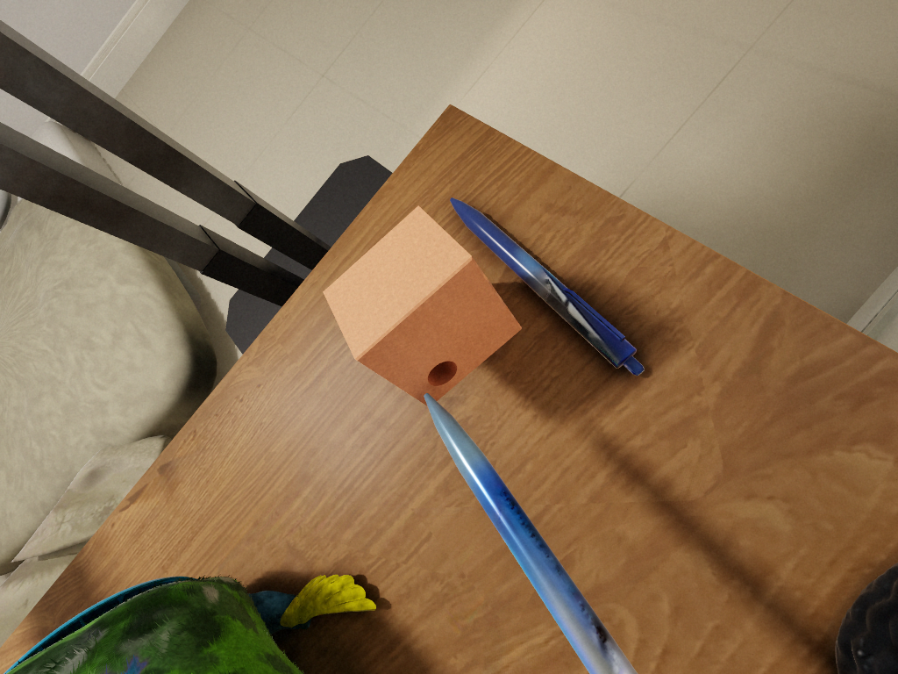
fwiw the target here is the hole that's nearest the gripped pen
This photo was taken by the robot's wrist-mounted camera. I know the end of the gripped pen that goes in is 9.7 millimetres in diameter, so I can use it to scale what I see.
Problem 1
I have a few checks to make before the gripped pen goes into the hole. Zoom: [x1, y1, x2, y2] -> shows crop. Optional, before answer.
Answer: [330, 330, 470, 470]
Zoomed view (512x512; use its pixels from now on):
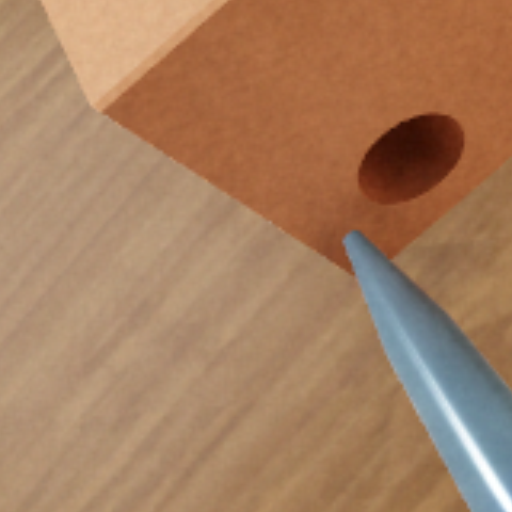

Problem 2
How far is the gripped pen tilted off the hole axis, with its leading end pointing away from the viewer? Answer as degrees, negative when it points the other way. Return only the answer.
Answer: -8

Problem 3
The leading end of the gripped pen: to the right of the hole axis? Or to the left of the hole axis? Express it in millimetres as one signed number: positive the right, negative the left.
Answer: -9.3

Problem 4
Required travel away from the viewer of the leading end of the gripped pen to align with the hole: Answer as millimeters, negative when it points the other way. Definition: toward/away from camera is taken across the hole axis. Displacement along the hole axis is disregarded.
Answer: -1.8

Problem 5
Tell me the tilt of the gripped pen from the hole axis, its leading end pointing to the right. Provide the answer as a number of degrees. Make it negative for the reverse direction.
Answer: -2

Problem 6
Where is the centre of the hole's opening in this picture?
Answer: [411, 159]

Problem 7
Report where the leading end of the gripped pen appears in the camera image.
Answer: [351, 236]

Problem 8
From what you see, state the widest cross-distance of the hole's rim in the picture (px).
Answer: 121

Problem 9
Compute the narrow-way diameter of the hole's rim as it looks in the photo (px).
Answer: 73

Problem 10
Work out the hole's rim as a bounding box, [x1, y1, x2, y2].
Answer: [357, 113, 464, 204]

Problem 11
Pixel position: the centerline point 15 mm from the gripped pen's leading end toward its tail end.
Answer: [429, 353]

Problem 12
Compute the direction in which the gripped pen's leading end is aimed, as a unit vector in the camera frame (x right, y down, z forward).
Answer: [-0.53, -0.66, 0.54]

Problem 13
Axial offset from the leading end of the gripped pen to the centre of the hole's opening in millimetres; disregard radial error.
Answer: 2.7 mm

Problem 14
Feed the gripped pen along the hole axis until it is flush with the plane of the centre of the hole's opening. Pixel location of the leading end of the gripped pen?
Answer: [340, 218]

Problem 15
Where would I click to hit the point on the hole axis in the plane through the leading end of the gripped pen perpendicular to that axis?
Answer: [423, 177]
